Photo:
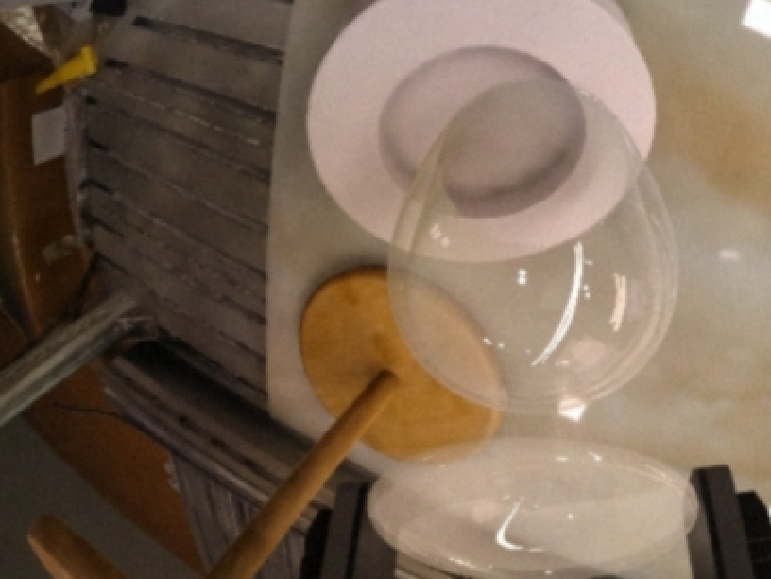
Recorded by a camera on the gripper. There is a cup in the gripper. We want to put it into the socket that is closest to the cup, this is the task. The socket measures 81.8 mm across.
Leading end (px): [534, 169]
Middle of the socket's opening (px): [482, 141]
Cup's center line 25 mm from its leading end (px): [534, 205]
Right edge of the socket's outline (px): [586, 130]
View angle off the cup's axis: 29°
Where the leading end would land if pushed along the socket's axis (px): [530, 144]
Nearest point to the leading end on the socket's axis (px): [483, 165]
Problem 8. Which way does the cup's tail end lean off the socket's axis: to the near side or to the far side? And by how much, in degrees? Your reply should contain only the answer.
Near side, 8°
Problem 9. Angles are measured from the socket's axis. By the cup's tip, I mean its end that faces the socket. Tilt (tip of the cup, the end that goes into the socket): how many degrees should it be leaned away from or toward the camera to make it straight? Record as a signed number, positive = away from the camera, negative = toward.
-8°
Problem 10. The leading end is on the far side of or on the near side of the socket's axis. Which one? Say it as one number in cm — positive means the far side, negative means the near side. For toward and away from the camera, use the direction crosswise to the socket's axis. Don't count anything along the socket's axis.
0.45
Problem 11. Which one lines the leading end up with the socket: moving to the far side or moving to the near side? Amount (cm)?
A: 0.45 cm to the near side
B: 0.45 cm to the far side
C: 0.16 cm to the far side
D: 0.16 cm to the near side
A
